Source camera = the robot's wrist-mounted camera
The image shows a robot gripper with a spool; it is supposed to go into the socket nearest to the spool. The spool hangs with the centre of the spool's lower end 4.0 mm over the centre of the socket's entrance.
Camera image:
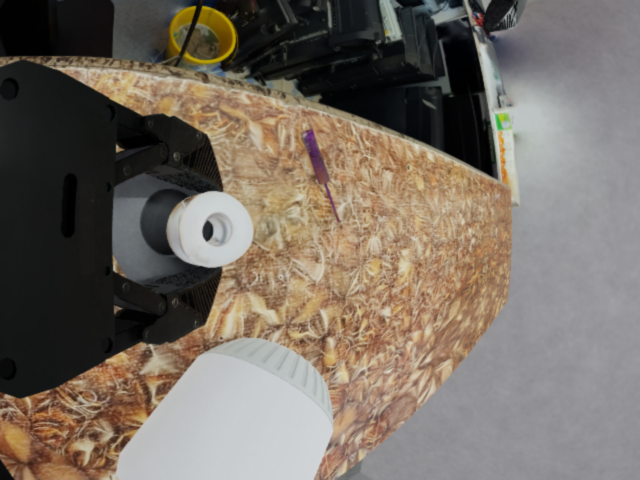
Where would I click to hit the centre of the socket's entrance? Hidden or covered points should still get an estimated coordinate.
[176, 222]
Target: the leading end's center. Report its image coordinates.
[201, 231]
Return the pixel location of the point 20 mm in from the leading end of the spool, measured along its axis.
[211, 231]
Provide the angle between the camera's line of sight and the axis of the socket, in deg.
15.1
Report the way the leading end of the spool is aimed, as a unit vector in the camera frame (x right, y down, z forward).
[-0.68, -0.03, 0.73]
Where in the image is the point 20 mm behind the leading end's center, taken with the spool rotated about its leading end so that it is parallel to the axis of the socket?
[211, 231]
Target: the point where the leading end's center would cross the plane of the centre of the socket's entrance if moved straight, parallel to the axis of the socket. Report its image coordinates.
[200, 231]
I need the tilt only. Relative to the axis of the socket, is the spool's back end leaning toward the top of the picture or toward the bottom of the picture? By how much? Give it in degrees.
0.3 degrees up
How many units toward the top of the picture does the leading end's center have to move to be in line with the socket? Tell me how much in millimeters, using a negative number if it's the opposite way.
6.5
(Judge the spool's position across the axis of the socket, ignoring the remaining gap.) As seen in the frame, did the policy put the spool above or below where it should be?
Below
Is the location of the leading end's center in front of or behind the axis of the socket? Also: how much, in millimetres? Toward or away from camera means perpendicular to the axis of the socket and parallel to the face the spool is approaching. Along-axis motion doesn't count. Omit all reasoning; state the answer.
18.4 mm behind
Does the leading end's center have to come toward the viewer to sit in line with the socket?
yes
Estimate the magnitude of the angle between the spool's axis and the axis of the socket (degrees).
0.3
